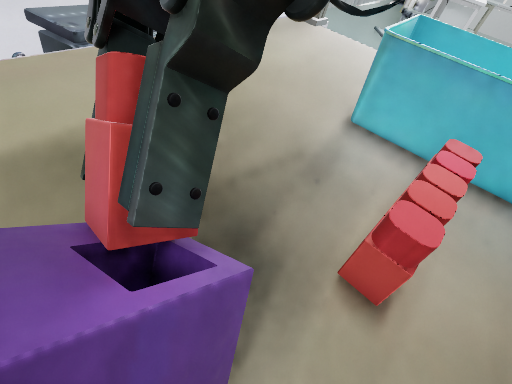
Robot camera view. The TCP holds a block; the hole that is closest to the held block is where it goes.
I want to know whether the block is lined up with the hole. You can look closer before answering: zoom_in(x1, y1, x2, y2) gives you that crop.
zoom_in(0, 60, 310, 370)
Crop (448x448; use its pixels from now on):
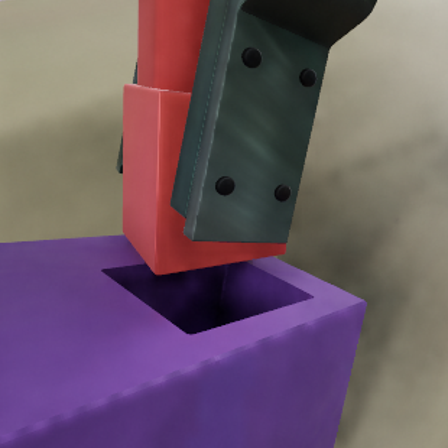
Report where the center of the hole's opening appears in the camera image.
[213, 284]
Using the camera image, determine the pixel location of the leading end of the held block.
[203, 242]
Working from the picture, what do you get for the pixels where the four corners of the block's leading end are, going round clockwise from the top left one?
[121, 231], [236, 220], [286, 254], [155, 276]
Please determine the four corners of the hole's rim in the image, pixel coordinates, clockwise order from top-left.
[99, 269], [229, 252], [315, 297], [189, 335]
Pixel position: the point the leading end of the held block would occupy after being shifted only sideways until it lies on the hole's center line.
[216, 269]
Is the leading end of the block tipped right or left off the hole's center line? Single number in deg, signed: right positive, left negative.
+7
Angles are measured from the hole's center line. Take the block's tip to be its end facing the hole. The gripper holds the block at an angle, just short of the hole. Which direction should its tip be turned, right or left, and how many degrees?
Left, 7 degrees
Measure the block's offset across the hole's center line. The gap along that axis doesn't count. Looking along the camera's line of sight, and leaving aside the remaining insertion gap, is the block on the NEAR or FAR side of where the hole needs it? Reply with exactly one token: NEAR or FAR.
FAR
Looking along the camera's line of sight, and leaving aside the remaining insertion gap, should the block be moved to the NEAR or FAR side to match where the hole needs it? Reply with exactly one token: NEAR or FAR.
NEAR
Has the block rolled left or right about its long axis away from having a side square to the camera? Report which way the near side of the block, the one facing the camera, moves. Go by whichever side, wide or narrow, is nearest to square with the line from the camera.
right
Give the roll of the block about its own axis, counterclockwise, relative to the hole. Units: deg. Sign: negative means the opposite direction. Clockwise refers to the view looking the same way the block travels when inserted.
-14
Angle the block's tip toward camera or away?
toward
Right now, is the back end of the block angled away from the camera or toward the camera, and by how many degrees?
Toward the camera, 3 degrees
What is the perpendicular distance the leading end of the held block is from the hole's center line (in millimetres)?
19.1
